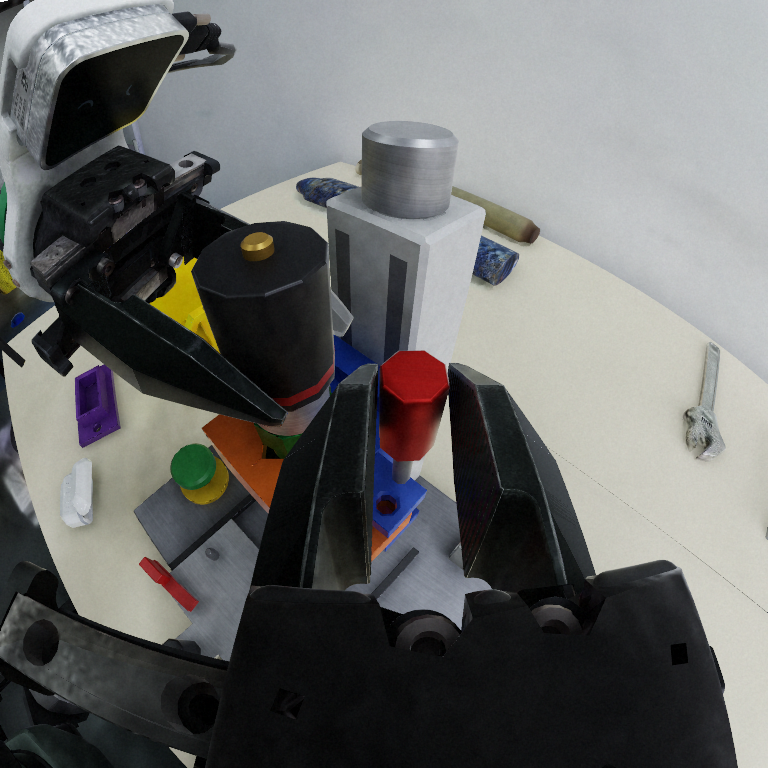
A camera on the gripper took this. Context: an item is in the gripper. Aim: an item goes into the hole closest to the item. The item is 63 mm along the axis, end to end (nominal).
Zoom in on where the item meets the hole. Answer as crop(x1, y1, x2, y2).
crop(350, 430, 470, 550)
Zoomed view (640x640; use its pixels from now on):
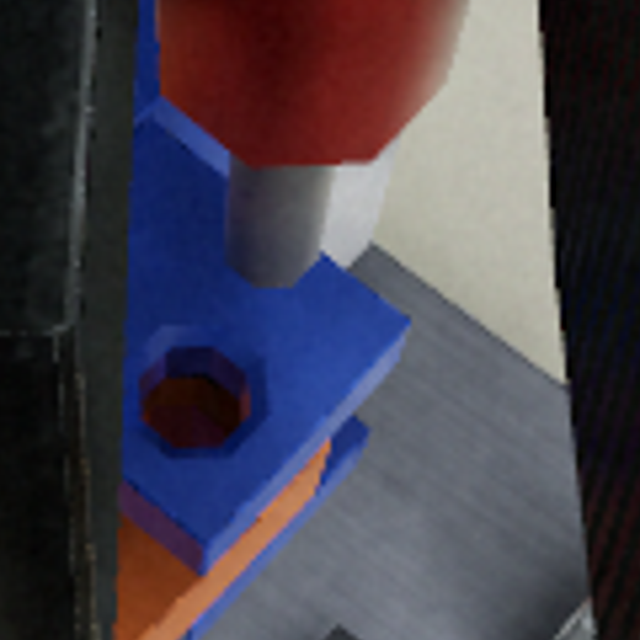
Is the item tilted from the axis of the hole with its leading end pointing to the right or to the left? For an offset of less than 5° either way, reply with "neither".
neither
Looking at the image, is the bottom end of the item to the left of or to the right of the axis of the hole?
right
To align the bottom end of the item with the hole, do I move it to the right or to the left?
left
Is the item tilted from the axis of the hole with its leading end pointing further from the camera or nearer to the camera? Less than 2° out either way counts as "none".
further
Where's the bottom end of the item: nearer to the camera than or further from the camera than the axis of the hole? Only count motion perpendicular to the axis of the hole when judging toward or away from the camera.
further
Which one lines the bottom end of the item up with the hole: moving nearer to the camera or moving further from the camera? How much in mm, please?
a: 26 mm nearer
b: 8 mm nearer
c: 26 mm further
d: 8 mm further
b
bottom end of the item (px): (266, 271)
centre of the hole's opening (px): (195, 390)
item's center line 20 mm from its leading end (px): (284, 148)
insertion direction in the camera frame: [-0.04, 0.62, 0.78]
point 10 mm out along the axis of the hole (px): (202, 336)
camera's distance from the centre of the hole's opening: 13.9 cm
